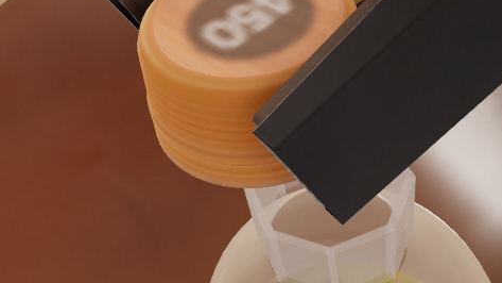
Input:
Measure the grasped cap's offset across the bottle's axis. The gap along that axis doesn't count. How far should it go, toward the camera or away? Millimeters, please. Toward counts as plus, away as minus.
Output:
+8 mm

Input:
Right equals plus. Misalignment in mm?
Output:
-9 mm

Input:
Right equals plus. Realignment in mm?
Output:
9 mm

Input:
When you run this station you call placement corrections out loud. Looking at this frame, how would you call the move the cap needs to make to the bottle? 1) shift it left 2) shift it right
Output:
2

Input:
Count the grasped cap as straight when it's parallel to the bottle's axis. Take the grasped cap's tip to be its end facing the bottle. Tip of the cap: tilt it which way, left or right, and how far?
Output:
5.0° to the right

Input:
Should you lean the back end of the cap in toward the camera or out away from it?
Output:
toward

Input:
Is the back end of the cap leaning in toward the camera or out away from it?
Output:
away
